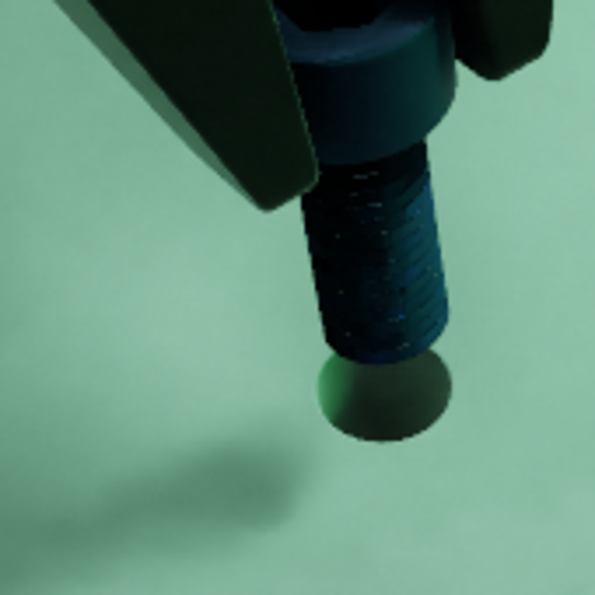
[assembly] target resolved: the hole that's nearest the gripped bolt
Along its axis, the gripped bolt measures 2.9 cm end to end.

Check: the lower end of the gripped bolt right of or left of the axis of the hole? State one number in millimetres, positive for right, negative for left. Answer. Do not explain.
0
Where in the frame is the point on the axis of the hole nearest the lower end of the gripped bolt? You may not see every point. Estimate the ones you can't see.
(377, 273)
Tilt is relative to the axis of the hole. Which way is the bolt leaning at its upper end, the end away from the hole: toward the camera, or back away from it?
Back away from it
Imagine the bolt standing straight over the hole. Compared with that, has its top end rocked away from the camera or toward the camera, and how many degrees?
Away from the camera, 6 degrees.
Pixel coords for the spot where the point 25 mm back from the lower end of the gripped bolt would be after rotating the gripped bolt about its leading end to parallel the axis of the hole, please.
(372, 59)
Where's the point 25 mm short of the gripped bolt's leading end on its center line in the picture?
(340, 31)
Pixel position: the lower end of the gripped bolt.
(386, 324)
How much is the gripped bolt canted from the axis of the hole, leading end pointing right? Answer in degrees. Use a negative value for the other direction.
4
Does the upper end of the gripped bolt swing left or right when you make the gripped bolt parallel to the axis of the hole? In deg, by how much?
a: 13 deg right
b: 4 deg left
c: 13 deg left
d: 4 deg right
d
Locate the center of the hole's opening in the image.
(383, 387)
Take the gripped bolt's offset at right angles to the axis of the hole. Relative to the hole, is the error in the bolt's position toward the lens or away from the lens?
Toward the lens
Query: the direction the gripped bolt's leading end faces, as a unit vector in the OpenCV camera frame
[0.06, 0.65, 0.76]
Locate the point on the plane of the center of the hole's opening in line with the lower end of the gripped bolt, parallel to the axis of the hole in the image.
(392, 436)
